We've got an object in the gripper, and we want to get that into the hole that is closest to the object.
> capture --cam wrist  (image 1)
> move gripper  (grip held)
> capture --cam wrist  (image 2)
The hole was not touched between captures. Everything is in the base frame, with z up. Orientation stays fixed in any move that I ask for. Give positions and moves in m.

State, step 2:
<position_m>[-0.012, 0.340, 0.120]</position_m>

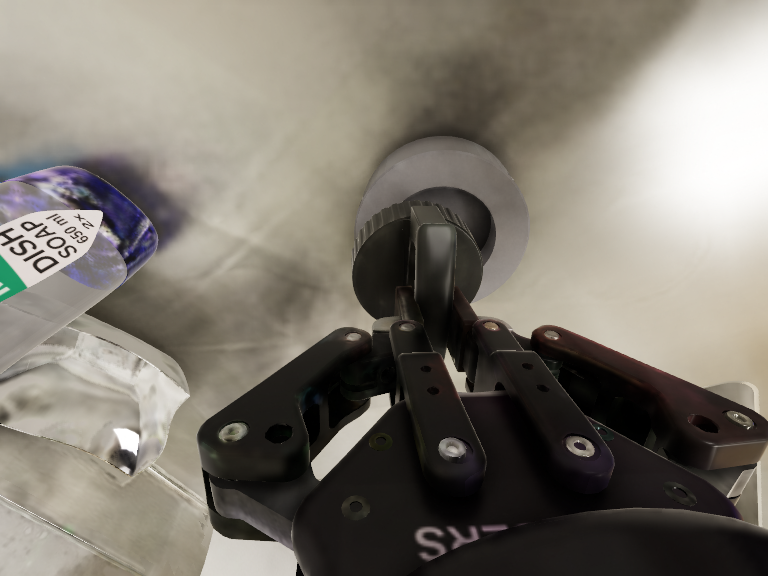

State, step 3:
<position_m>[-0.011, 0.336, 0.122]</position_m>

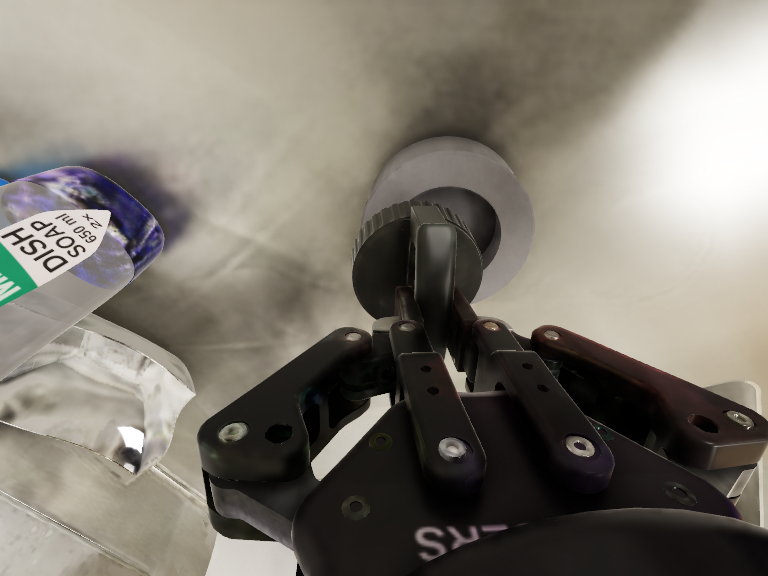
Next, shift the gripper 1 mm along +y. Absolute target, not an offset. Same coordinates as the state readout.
[-0.011, 0.337, 0.122]

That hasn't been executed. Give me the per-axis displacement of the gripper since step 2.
[0.001, -0.004, 0.002]
